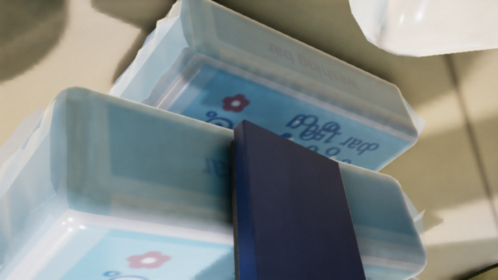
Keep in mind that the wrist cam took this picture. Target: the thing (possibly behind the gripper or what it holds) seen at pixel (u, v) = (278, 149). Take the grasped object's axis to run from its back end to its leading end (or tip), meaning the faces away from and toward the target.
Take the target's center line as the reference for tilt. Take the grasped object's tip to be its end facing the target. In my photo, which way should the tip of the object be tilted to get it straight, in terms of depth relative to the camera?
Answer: Away from the camera

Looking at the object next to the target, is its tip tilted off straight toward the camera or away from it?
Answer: Its tip is tilted off toward the camera.

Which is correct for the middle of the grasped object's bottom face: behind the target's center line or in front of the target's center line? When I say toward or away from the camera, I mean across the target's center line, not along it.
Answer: In front

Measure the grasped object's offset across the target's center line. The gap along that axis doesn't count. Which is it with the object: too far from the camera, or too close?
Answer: Too close to the camera, 32.8 mm.
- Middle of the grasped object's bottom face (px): (207, 186)
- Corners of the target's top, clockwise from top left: (197, 56), (421, 142), (330, 209), (115, 156)
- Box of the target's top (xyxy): [115, 56, 421, 209]
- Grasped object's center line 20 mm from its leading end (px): (219, 259)
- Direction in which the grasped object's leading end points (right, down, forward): [-0.18, -0.82, 0.55]
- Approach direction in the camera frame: [-0.17, -0.79, 0.59]
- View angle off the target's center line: 55 degrees
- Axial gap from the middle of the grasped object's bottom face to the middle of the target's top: 29.4 mm
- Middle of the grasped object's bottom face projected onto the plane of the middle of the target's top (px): (194, 99)
